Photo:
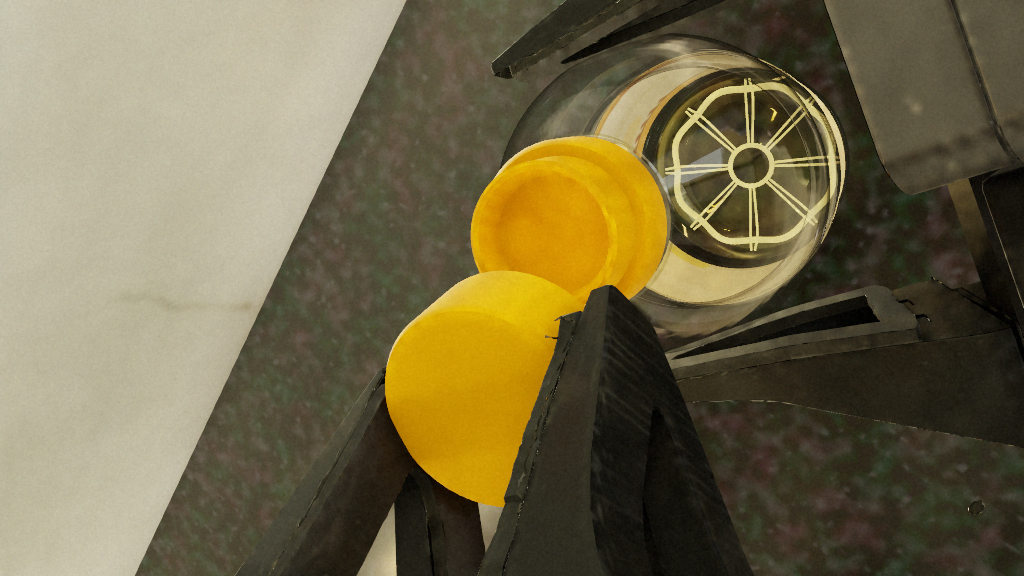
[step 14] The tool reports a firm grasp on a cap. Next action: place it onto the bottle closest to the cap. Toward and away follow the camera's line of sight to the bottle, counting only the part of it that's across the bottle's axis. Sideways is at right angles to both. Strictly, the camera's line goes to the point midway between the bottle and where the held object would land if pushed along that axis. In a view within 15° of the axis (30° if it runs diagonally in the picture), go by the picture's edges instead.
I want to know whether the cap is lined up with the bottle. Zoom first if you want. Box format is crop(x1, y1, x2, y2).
crop(280, 10, 820, 550)
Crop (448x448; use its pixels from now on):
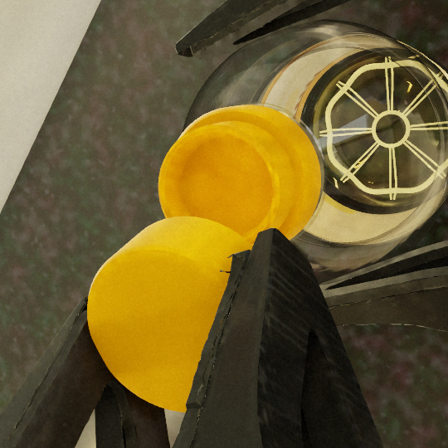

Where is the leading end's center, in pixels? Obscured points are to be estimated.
(198, 298)

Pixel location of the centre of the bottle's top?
(216, 190)

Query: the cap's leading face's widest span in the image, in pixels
176 px

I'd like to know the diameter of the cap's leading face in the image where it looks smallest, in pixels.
143 px

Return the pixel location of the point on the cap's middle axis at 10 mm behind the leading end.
(173, 326)

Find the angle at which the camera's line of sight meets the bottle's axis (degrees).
21°

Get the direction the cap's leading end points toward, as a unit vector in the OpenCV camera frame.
[0.39, -0.36, 0.85]

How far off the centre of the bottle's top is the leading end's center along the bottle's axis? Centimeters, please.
2.1 cm

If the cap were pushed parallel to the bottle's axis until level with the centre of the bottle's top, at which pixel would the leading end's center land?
(238, 270)

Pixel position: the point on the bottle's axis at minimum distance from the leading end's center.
(172, 205)

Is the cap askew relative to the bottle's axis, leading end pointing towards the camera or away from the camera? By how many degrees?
towards, 7°

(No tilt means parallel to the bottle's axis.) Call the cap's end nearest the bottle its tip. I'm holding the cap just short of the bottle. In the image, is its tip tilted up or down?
Up

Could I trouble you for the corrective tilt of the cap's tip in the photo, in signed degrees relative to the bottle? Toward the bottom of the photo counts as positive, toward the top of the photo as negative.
+10°

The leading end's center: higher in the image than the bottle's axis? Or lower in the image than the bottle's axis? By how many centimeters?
lower, 1.6 cm

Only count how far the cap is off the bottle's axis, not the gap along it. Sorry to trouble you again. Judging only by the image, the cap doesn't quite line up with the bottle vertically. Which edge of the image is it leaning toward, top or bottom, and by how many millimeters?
Bottom, 16 mm
